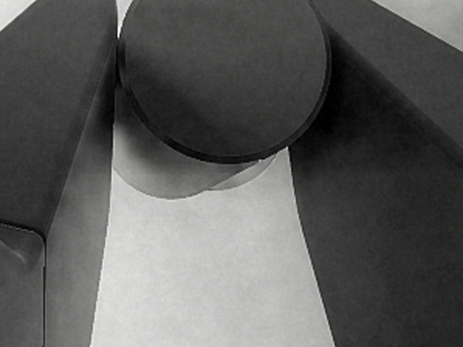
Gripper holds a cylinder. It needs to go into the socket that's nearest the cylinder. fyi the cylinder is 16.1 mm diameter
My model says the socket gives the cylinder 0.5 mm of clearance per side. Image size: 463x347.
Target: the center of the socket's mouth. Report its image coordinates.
(214, 119)

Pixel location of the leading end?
(169, 126)

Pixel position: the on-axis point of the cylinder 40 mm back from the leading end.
(210, 73)

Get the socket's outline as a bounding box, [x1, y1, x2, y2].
[143, 48, 285, 189]

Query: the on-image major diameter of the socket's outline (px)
143 px

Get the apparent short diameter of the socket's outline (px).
140 px

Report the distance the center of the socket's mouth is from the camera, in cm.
14.9 cm

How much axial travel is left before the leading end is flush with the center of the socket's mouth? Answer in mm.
Hard to tell when looking along the axis: about 0 to 13 mm. A side view would help.

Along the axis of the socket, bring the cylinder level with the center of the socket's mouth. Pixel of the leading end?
(164, 112)

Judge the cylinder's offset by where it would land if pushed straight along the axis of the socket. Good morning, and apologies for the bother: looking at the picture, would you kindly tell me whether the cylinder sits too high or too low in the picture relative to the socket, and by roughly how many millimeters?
Too high, by 0.8 mm

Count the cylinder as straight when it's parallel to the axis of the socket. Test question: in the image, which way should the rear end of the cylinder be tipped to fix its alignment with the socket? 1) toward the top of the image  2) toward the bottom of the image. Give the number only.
2
